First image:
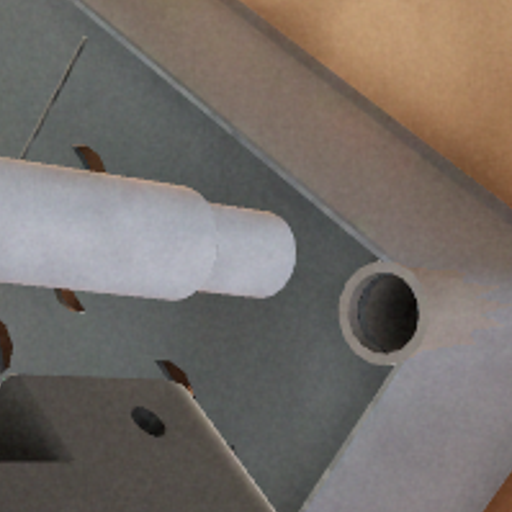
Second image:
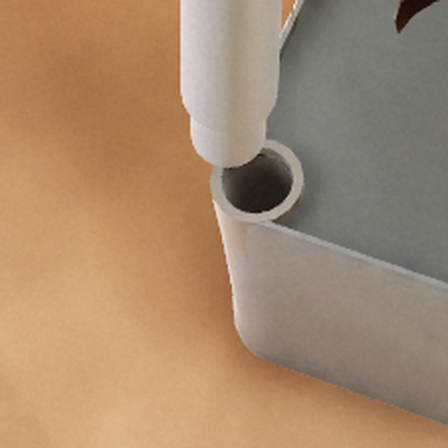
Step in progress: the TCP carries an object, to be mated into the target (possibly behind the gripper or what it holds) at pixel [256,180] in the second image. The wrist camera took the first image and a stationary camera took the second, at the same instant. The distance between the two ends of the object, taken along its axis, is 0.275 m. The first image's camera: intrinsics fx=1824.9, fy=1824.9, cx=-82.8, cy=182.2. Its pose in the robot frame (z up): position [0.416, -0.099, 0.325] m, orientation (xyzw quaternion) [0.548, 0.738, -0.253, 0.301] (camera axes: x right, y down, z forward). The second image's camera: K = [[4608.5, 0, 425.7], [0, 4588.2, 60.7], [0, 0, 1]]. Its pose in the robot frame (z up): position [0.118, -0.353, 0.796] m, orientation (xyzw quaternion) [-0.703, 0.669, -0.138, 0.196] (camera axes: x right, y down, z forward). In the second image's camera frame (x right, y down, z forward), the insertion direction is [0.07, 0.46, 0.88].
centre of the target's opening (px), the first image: (382, 312)
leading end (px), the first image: (262, 254)
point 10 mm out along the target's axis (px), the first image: (348, 313)
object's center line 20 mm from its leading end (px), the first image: (165, 241)
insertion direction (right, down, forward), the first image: [0.72, 0.04, 0.69]
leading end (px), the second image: (228, 133)
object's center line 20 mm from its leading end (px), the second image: (229, 84)
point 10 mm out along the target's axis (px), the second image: (251, 155)
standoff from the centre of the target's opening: 37 mm
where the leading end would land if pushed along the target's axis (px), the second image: (250, 227)
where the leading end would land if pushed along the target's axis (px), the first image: (399, 258)

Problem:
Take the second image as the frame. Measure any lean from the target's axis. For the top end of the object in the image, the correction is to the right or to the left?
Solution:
left

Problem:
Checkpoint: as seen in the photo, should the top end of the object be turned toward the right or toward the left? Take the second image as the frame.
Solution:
left

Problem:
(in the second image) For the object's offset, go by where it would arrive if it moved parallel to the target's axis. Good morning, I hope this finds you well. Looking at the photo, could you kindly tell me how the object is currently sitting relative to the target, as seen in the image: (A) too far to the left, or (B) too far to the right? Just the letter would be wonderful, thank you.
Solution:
A

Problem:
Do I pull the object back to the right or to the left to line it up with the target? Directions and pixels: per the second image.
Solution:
right

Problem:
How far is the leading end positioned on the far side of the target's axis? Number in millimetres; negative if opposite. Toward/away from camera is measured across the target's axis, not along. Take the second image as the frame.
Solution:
-9

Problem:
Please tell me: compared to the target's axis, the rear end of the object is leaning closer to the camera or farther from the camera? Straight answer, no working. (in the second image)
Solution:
closer

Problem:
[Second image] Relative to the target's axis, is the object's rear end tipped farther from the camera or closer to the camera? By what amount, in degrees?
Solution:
4.1 degrees closer

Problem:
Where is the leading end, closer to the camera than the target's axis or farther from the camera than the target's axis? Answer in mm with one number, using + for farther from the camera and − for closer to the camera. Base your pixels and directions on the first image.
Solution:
-3

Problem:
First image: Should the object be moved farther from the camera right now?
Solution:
Yes

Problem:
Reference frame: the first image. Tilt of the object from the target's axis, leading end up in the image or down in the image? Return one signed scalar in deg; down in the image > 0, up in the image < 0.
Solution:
4.2
